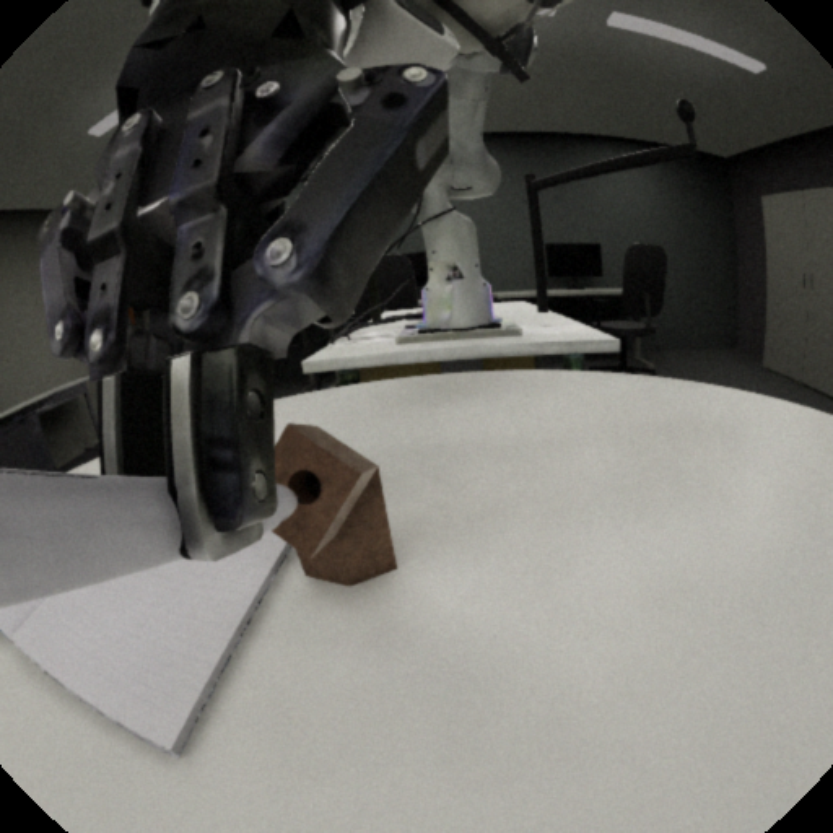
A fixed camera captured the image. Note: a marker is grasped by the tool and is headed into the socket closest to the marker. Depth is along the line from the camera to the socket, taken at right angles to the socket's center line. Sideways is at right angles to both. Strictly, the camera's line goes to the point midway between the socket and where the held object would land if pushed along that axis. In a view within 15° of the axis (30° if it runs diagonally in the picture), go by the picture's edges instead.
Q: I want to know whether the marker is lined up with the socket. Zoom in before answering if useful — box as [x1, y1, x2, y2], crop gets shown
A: [230, 390, 400, 560]
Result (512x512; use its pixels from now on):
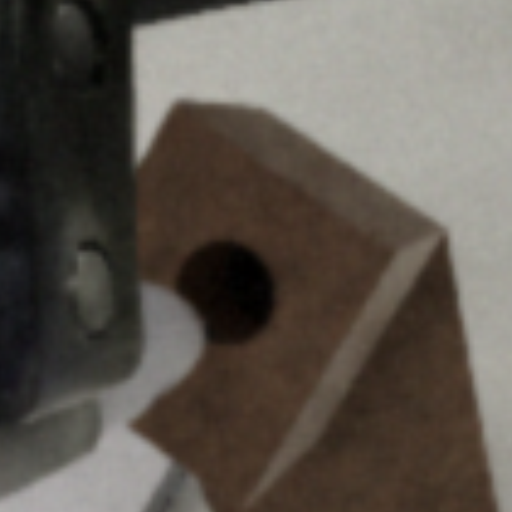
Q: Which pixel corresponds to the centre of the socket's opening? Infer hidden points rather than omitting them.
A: (224, 293)
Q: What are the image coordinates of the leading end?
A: (201, 328)
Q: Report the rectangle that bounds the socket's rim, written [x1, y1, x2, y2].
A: [176, 240, 274, 346]
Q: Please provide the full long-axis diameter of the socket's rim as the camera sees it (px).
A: 107
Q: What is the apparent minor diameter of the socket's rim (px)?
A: 96
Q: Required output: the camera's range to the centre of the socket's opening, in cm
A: 14.9 cm
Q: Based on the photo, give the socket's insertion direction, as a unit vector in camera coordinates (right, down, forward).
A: [0.06, 0.05, 1.00]
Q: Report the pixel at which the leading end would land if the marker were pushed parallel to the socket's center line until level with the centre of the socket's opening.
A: (232, 315)
